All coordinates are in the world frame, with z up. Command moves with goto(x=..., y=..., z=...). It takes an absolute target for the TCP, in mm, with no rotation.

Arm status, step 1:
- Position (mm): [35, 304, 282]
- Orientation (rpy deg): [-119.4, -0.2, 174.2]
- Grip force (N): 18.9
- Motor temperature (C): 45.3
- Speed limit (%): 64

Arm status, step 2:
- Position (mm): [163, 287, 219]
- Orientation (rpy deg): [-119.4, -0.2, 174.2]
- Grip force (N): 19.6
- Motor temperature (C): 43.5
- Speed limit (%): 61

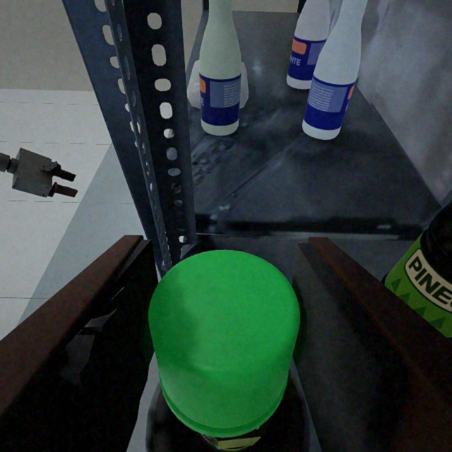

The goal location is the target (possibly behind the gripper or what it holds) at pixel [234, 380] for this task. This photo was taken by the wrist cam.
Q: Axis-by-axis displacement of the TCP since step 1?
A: [128, -17, -63]
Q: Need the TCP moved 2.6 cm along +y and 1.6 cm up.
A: goto(x=163, y=313, z=235)
